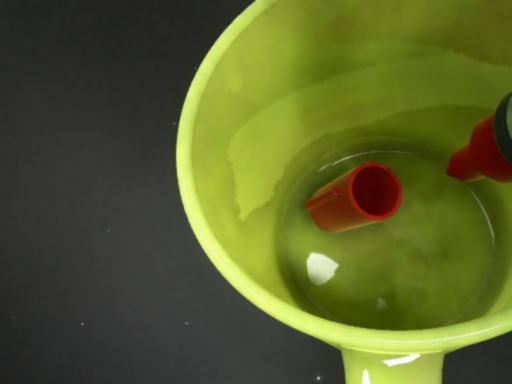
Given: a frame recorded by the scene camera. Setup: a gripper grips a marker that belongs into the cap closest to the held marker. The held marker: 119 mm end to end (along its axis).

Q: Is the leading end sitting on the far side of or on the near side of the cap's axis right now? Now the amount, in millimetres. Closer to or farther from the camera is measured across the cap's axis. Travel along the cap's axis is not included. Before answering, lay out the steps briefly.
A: Leading end at (447, 173), cap at (375, 190)
Gap along the axis ≈ 30.0 mm
Pushed straight in, it lands at (383, 197)
Its miss has a component of 3.8 px to the far side
Scale that way ≈ 2.94 px/mm
Offset = 3.8 / 2.94 = 1.3 mm
So: 1.3 mm to the far side
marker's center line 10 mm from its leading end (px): (475, 161)
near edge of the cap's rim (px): (354, 199)
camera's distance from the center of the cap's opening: 14.3 cm
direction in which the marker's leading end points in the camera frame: [-0.20, 0.22, 0.95]
